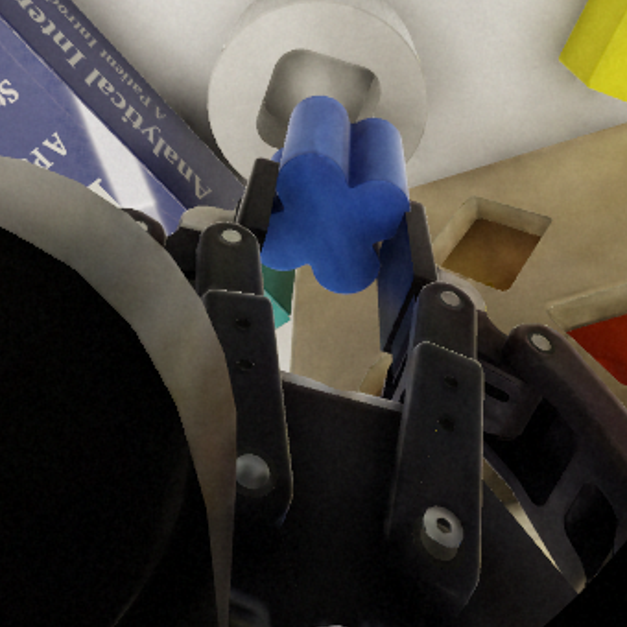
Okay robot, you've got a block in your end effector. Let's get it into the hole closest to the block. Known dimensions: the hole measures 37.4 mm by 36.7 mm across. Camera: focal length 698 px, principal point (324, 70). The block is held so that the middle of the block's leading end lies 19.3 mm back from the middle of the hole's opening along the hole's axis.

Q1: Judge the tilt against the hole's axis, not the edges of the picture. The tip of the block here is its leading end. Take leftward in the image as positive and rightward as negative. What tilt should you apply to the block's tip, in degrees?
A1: 2°
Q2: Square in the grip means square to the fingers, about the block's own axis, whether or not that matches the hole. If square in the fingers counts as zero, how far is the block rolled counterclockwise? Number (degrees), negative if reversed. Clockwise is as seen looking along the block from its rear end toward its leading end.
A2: -7
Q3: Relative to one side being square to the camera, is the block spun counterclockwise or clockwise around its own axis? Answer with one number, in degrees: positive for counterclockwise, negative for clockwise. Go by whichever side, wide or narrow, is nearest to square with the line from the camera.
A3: -21
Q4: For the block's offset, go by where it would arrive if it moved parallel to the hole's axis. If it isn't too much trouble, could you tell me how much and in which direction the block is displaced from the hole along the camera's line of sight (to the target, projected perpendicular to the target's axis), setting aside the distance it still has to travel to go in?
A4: 8.4 mm away from the camera
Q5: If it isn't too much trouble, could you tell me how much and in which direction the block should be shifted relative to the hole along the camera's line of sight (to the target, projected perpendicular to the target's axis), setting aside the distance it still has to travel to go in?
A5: 8.4 mm toward the camera
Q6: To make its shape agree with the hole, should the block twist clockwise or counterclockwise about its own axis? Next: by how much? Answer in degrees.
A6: 5 degrees counterclockwise
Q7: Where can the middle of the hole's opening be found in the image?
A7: (318, 108)
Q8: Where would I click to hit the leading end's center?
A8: (334, 157)
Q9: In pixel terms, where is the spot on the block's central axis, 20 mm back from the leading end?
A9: (331, 188)
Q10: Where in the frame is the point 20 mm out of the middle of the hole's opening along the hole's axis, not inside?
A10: (317, 133)
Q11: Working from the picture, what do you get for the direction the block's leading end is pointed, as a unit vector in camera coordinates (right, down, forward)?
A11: [0.04, -0.33, 0.94]
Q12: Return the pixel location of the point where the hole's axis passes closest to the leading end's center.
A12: (317, 132)
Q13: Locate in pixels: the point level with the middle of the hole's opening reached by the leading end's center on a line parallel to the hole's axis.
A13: (333, 131)
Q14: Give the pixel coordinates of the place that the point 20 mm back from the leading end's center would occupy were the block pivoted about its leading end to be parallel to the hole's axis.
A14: (334, 188)
